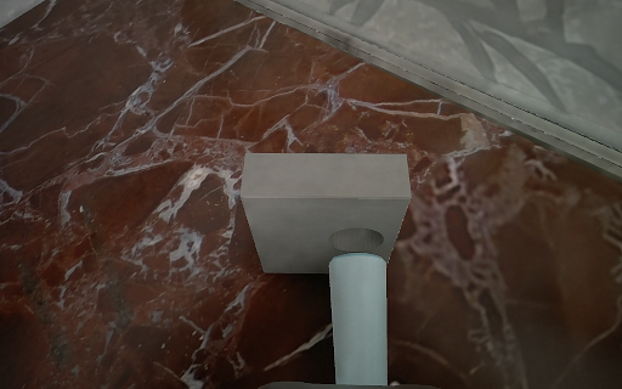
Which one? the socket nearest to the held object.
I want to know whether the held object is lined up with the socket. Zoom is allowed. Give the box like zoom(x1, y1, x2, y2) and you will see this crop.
zoom(240, 169, 460, 389)
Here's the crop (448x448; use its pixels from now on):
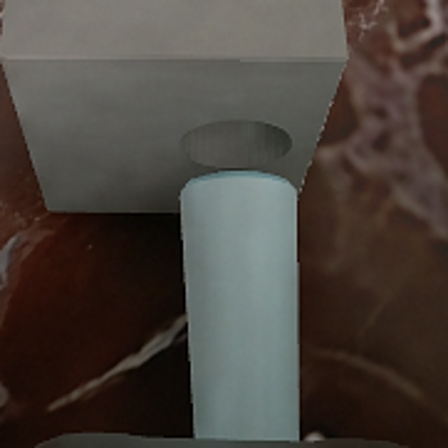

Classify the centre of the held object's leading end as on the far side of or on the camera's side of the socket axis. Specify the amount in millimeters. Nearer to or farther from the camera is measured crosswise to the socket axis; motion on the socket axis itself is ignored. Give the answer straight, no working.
camera's side, 6 mm

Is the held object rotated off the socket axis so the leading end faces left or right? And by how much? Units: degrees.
0°

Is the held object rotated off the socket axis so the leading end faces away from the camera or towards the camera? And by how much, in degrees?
towards, 6°

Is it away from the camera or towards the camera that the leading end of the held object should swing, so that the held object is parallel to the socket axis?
away

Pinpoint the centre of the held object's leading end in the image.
(237,182)

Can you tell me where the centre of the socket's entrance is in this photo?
(235,145)

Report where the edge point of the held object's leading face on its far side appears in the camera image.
(238,197)

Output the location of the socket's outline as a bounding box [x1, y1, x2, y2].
[179, 119, 292, 168]

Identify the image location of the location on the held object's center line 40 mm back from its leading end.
(243,357)

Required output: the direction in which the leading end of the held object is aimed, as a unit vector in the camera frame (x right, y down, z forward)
[0.01, -0.90, 0.44]

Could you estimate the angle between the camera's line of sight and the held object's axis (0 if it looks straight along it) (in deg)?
73°

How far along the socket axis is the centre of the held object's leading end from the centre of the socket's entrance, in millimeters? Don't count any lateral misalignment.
13 mm

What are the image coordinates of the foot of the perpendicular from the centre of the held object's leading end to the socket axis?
(237,191)

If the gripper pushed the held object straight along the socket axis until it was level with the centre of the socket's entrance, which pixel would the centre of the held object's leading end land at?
(235,135)
